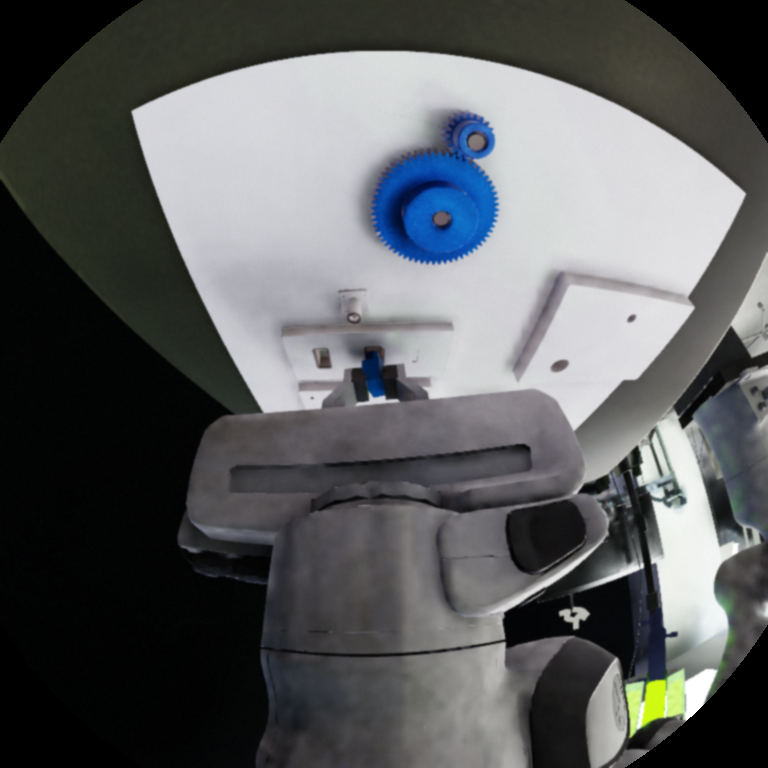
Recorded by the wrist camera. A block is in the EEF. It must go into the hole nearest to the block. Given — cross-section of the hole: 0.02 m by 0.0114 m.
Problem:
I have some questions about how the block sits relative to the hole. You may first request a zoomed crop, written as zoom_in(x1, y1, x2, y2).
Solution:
zoom_in(320, 320, 420, 420)
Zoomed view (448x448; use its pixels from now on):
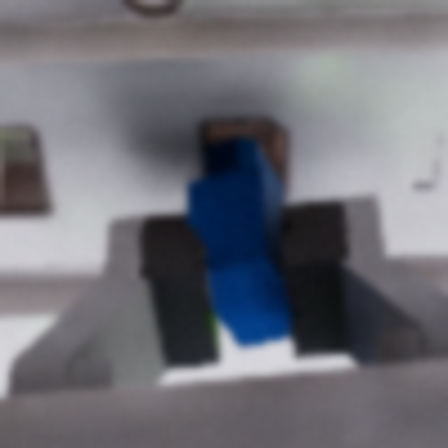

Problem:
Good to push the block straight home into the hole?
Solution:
Not yet. Turn the block 19.3° clockwise, as seen from its tail end. Then guide it straight in.

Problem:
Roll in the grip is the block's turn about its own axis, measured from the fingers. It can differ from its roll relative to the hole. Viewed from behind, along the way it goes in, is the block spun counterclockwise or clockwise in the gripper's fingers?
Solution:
counterclockwise

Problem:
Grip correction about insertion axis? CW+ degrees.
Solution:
+15.1°

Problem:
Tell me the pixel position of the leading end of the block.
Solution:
[246, 170]

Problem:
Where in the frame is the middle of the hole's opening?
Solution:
[246, 165]

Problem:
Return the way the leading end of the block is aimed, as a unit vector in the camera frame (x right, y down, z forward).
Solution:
[-0.06, -0.82, 0.57]

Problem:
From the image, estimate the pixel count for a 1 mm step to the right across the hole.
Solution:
6.4

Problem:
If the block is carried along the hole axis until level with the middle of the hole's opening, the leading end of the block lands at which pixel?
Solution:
[246, 168]

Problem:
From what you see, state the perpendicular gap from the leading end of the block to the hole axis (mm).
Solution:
0.6
